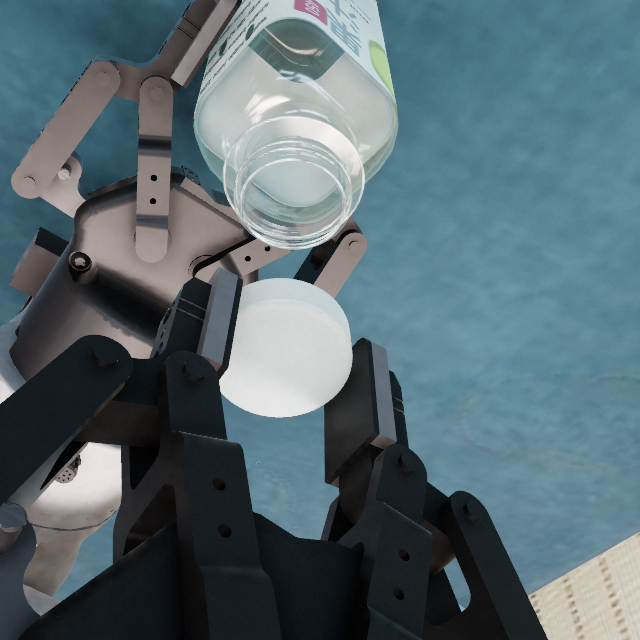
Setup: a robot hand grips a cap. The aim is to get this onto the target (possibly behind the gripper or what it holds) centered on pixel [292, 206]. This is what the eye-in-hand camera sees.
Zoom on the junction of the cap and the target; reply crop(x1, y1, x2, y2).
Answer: crop(60, 150, 390, 480)
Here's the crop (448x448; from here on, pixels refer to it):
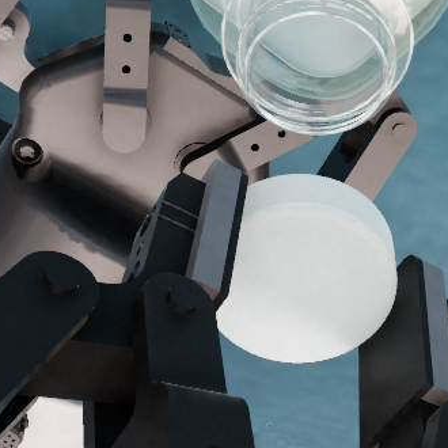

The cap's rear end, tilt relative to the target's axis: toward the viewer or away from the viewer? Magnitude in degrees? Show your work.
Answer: Leading end at [298, 256]
10 mm back along its center line: [299, 284]
If it were straight, that would be at [297, 291]
The difference has a component of 5.9 px toward the viewer
At about 3.56 px/mm, that's 5.9 / 3.56 = 1.7 mm
Its rear end leans asin(1.7 / 10) = 10° that way, so its leading end points away from the viewer
=> Toward, 10°

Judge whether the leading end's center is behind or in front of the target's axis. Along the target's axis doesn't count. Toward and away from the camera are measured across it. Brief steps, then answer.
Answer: Leading end at [298, 256], target at [316, 77]
Gap along the axis ≈ 35.9 mm
Pushed straight on, it lands at [304, 149]
Its miss has a component of 72.8 px away from the viewer
Scale that way ≈ 3.64 px/mm
Offset = 72.8 / 3.64 = 20.0 mm
=> Behind
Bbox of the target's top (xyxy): [242, 11, 389, 136]
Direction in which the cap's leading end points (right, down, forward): [-0.06, -0.54, 0.84]
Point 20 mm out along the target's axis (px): [313, 131]
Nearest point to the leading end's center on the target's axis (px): [311, 181]
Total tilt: 10°
